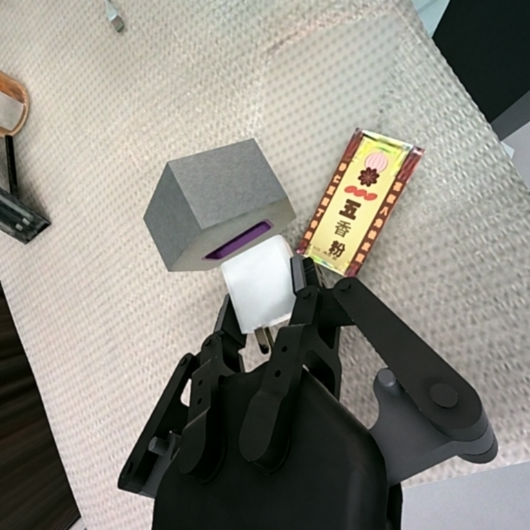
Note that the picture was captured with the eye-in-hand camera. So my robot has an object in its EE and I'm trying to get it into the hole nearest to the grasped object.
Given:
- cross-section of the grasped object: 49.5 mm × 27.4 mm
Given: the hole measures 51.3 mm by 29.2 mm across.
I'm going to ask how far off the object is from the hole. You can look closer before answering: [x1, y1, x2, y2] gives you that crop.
[180, 170, 360, 350]
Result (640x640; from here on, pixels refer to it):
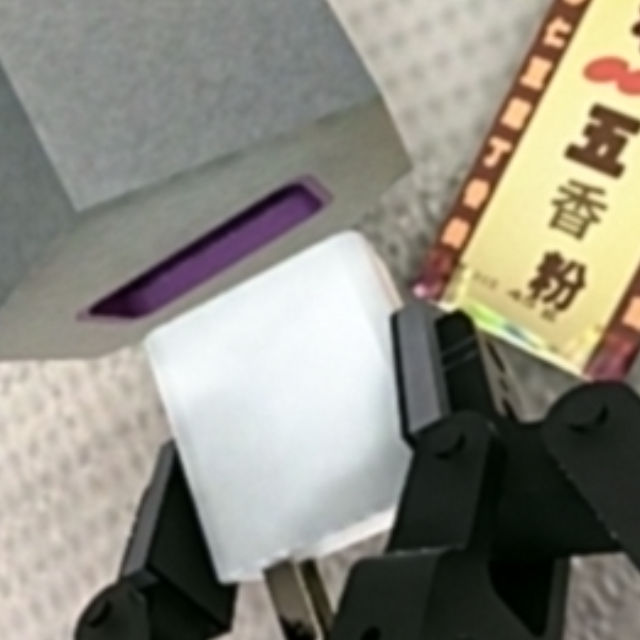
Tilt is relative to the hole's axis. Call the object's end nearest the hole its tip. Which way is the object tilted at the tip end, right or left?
Right
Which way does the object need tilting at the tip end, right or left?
Left
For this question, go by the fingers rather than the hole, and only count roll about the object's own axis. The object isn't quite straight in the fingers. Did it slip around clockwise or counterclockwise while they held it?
It slipped around clockwise, 10 degrees.
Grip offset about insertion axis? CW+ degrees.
+10°
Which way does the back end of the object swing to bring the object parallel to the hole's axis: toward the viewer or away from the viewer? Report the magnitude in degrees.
away, 14°
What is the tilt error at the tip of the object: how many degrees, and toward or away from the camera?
14° away from the camera
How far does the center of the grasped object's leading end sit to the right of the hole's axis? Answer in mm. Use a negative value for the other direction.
6
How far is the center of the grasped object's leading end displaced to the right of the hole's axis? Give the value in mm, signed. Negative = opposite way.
6
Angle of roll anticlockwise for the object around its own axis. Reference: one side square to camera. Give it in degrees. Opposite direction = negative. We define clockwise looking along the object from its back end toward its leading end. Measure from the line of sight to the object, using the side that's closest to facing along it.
14
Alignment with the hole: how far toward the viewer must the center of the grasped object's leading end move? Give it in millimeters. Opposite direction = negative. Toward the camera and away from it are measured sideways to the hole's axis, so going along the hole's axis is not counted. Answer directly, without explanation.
0
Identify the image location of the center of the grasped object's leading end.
(267, 302)
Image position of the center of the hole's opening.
(209, 257)
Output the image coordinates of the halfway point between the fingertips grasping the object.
(313, 415)
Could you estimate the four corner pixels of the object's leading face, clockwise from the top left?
(134, 337), (354, 222), (388, 270), (197, 366)
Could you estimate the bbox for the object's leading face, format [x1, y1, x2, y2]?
[134, 222, 388, 366]
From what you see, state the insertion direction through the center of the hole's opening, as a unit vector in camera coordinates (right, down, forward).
[-0.47, -0.87, 0.13]
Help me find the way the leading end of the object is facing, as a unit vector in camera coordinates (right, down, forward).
[-0.34, -0.87, 0.36]
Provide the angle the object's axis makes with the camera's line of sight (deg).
66°
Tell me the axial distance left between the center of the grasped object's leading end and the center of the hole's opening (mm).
14 mm
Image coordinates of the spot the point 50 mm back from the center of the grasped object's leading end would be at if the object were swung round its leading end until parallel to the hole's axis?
(382, 517)
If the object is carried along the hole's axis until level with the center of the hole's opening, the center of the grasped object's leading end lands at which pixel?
(236, 243)
